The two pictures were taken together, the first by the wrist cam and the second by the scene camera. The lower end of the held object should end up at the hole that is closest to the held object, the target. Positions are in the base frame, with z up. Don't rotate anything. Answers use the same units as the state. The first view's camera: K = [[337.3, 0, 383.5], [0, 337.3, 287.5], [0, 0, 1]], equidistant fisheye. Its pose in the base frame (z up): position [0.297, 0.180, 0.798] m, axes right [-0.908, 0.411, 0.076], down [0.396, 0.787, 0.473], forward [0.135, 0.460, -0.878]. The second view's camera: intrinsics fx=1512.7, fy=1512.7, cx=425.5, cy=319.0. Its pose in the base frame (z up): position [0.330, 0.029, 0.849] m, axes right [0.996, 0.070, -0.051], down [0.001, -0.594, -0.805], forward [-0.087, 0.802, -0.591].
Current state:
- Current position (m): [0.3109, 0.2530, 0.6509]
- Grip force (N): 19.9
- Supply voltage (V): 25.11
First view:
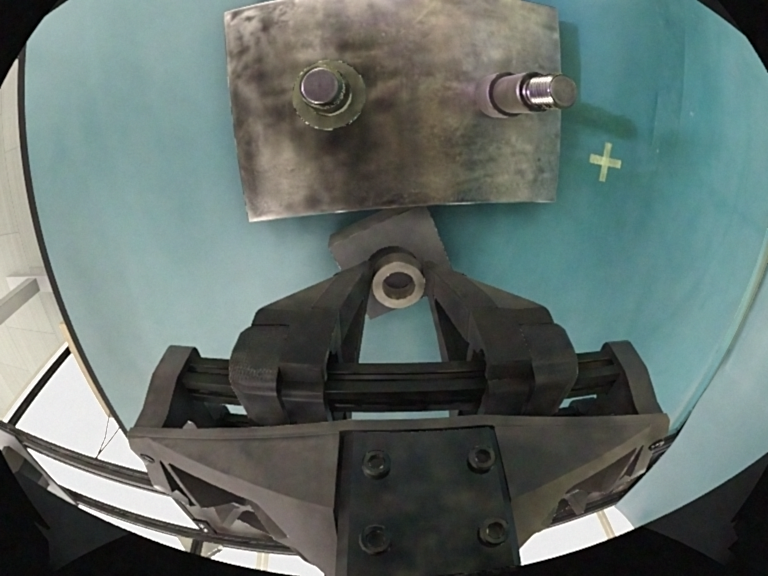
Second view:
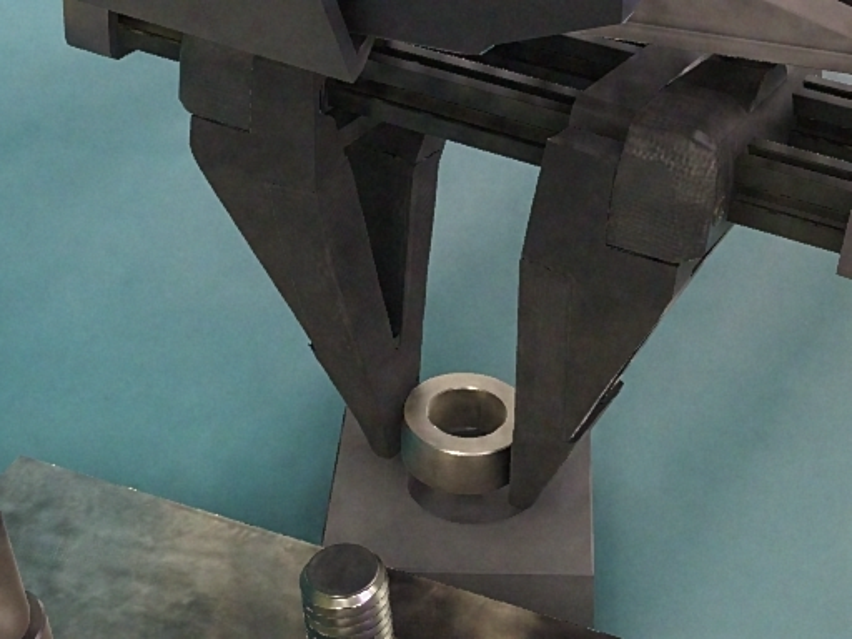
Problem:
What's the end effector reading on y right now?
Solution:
0.2530 m
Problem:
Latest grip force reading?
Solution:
19.9 N
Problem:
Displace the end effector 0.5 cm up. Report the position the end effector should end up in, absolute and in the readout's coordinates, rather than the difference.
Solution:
[0.3109, 0.2530, 0.6559]
